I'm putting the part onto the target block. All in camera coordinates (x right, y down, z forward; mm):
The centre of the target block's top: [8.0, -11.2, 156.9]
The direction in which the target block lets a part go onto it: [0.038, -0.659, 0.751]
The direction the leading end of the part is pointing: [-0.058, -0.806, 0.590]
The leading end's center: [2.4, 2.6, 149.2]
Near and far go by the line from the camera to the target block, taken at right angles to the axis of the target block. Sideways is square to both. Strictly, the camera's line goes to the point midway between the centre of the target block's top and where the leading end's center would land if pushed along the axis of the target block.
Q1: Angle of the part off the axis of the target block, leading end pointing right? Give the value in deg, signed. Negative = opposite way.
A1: -5.4
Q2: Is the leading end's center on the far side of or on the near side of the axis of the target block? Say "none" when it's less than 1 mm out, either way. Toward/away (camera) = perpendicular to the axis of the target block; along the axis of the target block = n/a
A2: Far side
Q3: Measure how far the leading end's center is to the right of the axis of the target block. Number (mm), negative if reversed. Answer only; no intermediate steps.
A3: -5
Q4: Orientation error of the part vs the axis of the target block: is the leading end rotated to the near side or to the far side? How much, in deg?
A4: 12.6° to the near side
